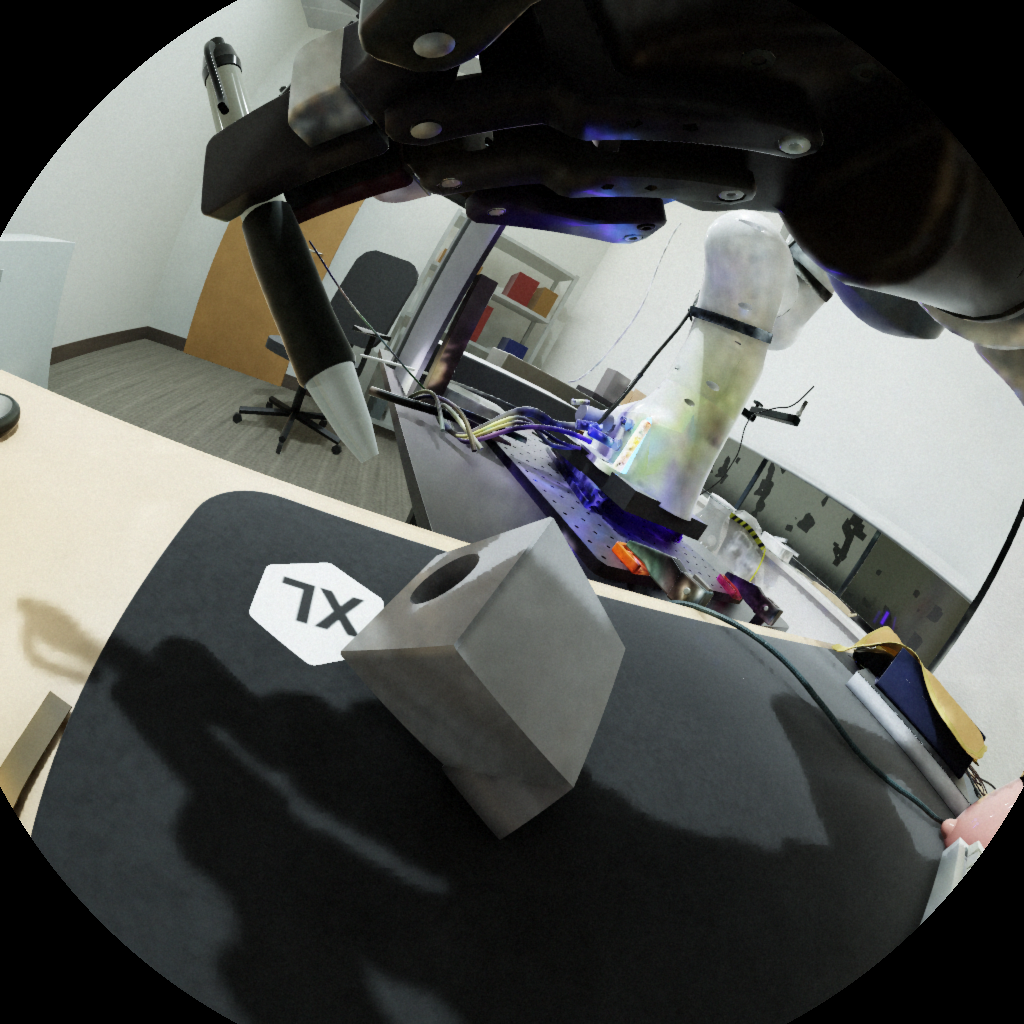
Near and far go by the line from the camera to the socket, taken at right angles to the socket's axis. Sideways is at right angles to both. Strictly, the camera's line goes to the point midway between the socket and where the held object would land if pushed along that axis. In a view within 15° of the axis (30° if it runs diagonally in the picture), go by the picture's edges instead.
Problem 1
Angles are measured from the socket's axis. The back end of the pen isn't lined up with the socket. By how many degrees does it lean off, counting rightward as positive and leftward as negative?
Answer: +4°
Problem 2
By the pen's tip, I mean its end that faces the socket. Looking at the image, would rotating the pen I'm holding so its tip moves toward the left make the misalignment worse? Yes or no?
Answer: Yes
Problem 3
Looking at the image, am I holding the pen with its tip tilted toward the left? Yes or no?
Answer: Yes
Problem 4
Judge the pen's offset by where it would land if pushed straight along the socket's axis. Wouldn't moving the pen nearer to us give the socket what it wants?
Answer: No
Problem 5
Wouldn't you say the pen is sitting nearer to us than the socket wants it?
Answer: Yes
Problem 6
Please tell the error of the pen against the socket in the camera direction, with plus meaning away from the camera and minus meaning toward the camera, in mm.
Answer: -5.3 mm
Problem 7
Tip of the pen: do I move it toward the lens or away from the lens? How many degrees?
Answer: Toward the lens, 3°
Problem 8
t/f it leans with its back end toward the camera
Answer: true
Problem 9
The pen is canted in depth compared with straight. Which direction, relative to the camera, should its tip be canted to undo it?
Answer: Toward the camera
